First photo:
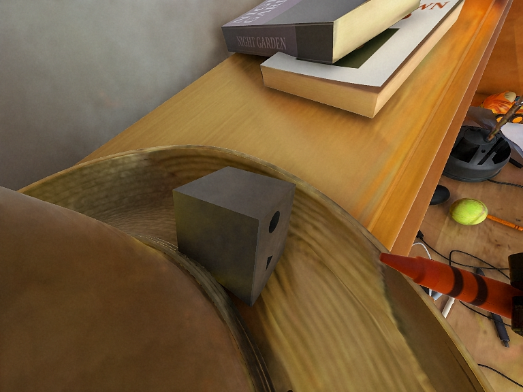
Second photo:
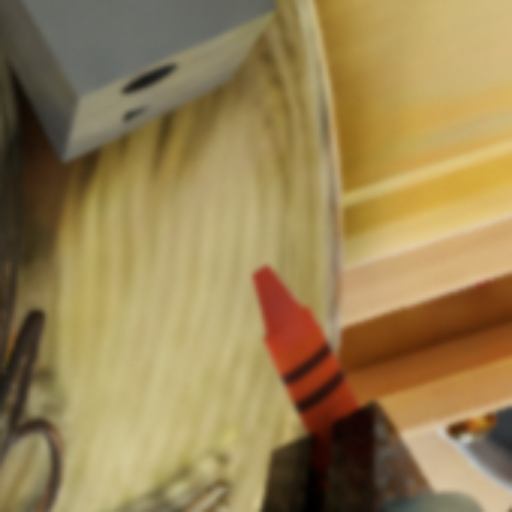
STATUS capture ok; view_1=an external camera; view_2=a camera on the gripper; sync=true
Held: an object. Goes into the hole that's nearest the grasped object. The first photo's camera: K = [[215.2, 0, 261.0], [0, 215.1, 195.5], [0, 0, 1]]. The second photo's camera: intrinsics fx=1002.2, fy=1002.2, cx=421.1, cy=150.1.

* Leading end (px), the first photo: (379, 256)
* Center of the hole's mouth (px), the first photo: (274, 221)
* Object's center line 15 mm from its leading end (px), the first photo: (440, 277)
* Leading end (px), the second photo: (259, 267)
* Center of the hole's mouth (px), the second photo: (149, 79)
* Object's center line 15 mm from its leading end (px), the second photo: (301, 353)
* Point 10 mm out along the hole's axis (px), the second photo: (181, 132)
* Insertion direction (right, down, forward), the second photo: [-0.51, -0.86, 0.03]
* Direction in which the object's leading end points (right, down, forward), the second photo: [-0.46, -0.88, 0.11]
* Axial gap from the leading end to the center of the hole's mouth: 34.8 mm
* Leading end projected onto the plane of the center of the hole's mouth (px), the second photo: (149, 78)
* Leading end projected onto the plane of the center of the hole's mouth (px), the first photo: (274, 220)

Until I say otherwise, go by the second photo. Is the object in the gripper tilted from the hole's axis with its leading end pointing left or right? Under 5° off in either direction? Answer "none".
none

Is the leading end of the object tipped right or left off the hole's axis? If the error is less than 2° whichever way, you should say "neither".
Right

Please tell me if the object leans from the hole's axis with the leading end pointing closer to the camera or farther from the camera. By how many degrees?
4° farther

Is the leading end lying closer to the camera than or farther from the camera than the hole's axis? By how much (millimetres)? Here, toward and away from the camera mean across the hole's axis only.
0.7 mm closer
